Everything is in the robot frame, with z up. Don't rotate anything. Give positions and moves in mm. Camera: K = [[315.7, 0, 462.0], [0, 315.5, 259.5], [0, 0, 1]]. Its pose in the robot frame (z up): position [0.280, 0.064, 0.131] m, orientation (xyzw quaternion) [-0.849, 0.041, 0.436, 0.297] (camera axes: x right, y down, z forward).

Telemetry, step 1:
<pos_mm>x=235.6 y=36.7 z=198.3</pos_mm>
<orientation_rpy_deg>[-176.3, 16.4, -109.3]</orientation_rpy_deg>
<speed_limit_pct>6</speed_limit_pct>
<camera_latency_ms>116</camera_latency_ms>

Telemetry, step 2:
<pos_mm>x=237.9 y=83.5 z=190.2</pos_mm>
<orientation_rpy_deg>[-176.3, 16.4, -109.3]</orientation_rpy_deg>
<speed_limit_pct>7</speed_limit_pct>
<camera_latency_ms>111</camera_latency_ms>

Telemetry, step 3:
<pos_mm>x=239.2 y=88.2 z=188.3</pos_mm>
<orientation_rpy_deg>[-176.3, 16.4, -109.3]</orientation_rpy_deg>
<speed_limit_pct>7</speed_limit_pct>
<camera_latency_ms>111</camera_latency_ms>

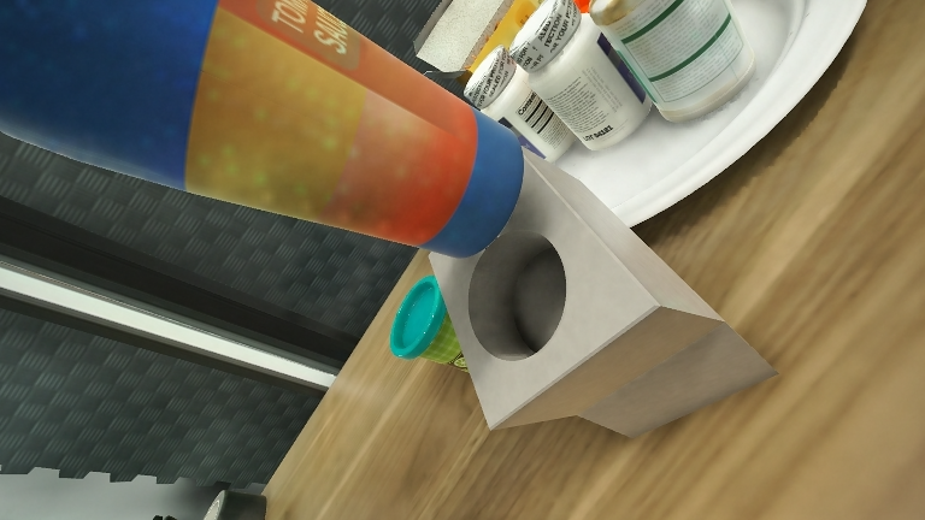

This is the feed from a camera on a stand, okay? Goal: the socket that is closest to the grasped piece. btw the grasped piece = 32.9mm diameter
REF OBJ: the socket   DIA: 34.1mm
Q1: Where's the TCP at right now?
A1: x=239.2 y=88.2 z=188.3

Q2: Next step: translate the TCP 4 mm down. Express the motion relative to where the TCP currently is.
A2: x=0.0 y=0.0 z=-4.0

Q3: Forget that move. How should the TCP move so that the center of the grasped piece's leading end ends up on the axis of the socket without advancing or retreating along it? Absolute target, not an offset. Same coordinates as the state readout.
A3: x=233.1 y=67.8 z=181.6

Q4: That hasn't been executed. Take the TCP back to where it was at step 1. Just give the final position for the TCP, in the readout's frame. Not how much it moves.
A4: x=235.6 y=36.7 z=198.3
